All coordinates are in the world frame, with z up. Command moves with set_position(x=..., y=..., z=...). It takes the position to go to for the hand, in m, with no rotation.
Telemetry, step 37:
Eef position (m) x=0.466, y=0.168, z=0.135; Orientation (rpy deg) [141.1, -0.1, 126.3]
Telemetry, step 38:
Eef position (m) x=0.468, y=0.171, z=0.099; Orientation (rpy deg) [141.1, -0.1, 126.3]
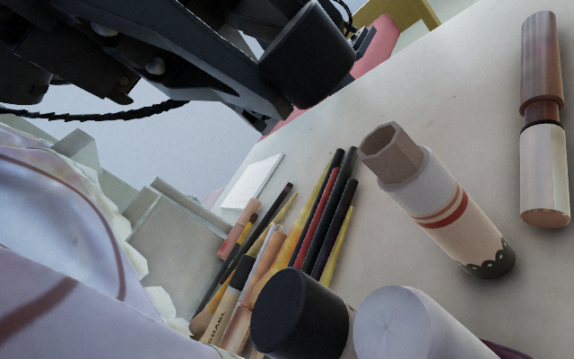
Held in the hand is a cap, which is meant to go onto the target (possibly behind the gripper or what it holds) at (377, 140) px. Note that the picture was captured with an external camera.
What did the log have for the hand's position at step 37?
x=0.466, y=0.168, z=0.135

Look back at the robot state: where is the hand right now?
x=0.468, y=0.171, z=0.099

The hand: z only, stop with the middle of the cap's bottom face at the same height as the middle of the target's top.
set_position(x=0.468, y=0.171, z=0.075)
